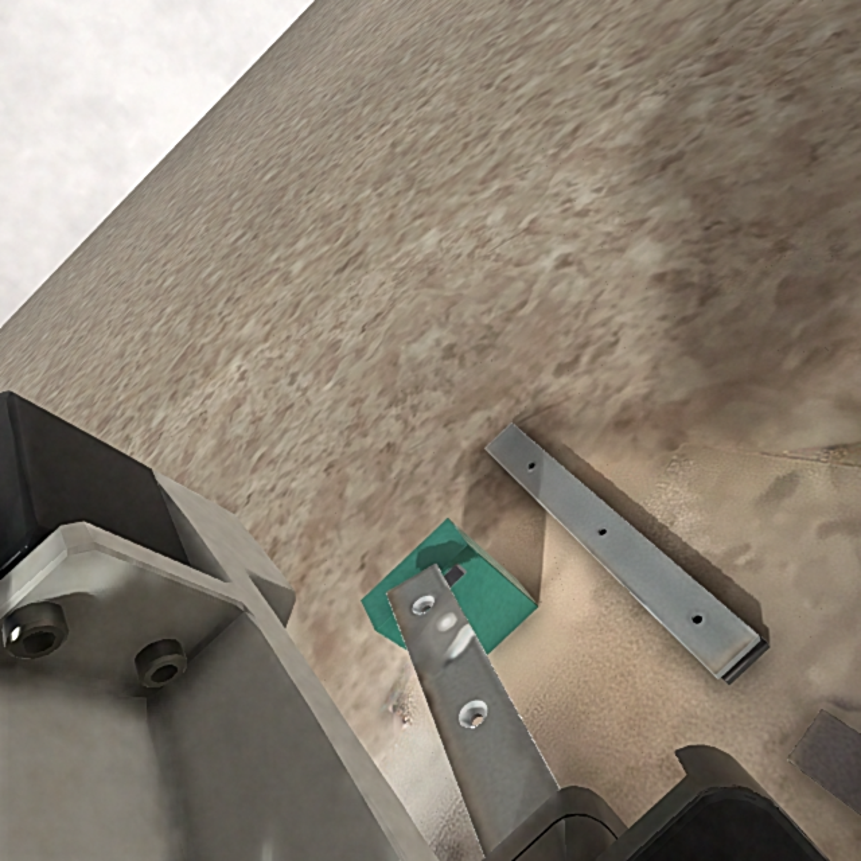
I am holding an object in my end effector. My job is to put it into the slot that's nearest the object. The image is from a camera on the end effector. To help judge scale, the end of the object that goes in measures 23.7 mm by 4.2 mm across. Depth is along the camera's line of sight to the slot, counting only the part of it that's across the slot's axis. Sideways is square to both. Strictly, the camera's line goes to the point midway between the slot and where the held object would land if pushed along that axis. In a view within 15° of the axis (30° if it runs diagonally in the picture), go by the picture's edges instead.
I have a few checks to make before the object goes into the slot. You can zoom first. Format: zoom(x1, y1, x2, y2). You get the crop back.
zoom(280, 470, 600, 790)
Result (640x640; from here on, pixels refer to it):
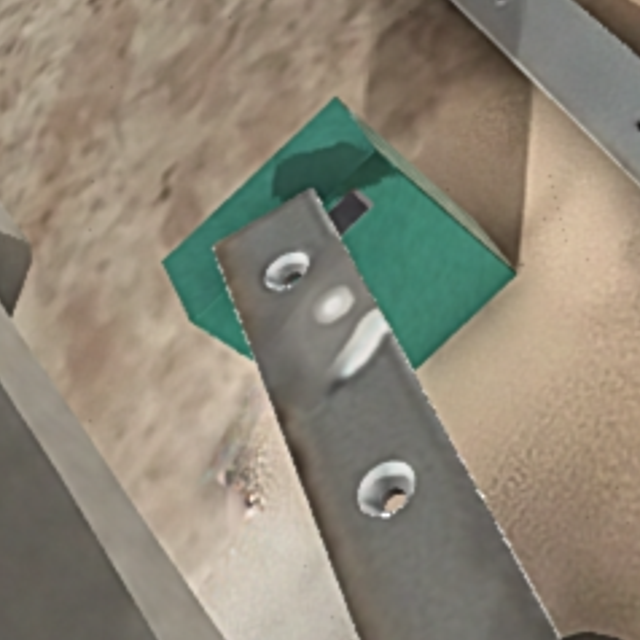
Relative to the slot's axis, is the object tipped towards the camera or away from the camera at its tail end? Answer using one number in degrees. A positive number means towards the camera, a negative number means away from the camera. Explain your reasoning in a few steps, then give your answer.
Leading end at [265, 222]
50 mm back along its center line: [333, 371]
If it were straight, that would be at [373, 402]
The difference has a component of 41.6 px towards the camera
At about 3.6 px/mm, that's 41.6 / 3.6 = 11.6 mm
Its tail end leans asin(11.6 / 50) = 13° that way, so its leading end points away from the camera
=> +13
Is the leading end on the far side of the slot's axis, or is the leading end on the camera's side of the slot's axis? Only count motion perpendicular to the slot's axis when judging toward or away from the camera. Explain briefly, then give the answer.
Leading end at [265, 222], slot at [314, 243]
Gap along the axis ≈ 2.6 mm
Pushed straight in, it lands at [261, 214]
Its miss has a component of 53.0 px towards the camera
Scale that way ≈ 3.3 px/mm
Offset = 53.0 / 3.3 = 16.1 mm
=> camera's side
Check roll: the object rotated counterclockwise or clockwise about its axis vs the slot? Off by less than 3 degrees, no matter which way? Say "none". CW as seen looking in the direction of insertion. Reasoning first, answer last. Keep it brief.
Across its leading end, its midline runs from [215, 252] to [315, 193]
Matched to the slot, that would run from [224, 262] to [307, 183]
So it's rolled about 15° clockwise
=> clockwise
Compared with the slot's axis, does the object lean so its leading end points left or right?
right
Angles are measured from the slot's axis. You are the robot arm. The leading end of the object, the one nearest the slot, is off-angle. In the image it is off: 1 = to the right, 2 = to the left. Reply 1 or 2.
1
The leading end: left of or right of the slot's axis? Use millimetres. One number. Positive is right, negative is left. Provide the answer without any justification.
-6.5
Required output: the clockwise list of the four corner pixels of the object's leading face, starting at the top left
[210, 244], [311, 185], [320, 201], [220, 259]
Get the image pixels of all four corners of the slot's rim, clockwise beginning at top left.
[258, 278], [350, 191], [370, 207], [279, 293]
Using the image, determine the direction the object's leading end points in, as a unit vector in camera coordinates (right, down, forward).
[-0.26, -0.29, 0.92]
